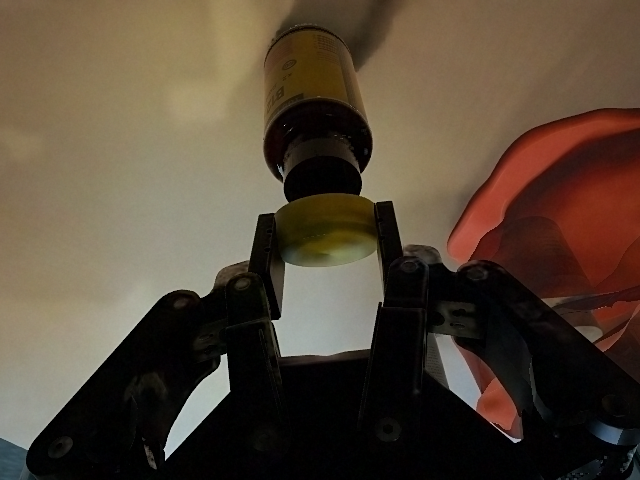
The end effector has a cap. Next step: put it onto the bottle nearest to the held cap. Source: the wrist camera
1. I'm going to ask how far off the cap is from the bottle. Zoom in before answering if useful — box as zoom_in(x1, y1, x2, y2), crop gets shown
zoom_in(190, 110, 380, 300)
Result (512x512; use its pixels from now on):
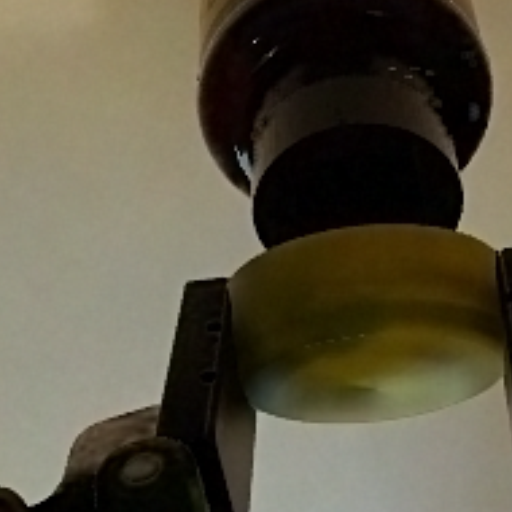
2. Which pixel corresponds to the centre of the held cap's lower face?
(364, 287)
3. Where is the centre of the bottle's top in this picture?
(358, 210)
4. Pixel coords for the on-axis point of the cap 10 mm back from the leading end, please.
(371, 352)
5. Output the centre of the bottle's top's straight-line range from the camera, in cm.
20.4 cm
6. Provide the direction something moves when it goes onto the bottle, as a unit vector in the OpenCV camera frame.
[-0.07, -0.72, 0.69]
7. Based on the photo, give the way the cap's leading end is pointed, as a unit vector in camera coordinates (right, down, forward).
[-0.10, -0.93, 0.36]
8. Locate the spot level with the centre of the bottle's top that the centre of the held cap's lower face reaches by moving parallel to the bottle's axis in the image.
(355, 201)
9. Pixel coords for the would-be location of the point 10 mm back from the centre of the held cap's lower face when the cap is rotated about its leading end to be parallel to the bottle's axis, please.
(369, 337)
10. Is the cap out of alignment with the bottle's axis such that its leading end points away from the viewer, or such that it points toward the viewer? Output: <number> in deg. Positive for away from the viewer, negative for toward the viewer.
-23
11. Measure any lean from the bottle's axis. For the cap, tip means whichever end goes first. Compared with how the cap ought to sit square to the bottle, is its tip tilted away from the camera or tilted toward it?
Toward it
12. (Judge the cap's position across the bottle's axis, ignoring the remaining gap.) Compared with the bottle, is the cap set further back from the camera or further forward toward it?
Further forward
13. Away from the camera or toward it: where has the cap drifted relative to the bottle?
Toward it
